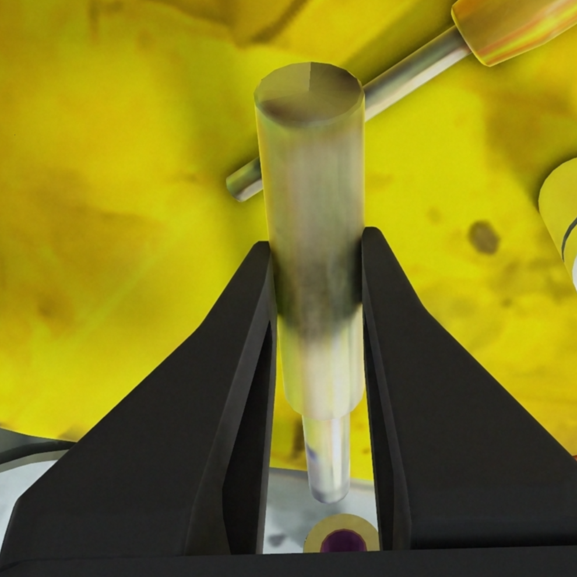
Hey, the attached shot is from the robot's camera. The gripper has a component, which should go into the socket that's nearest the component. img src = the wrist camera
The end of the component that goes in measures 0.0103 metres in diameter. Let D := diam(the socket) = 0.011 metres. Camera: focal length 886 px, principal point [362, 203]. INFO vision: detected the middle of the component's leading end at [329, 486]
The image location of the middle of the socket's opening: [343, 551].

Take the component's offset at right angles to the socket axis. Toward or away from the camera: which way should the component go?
Toward the camera

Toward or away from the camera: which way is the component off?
Away from the camera

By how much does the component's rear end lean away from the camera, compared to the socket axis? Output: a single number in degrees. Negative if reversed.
1.3

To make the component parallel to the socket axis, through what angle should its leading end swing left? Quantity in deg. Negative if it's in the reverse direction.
0.6

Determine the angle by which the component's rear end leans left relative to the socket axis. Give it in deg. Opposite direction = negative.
0.6

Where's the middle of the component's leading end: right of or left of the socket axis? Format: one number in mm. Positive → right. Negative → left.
-3

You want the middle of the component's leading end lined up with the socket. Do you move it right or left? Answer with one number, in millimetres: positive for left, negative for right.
-3
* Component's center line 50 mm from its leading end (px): [323, 359]
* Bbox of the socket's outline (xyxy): [322, 531, 364, 572]
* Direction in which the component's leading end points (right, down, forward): [0.00, 0.74, 0.67]
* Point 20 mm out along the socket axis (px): [343, 513]
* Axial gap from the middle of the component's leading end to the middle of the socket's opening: 22 mm
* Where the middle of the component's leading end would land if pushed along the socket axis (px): [330, 529]
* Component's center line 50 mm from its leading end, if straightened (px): [325, 364]
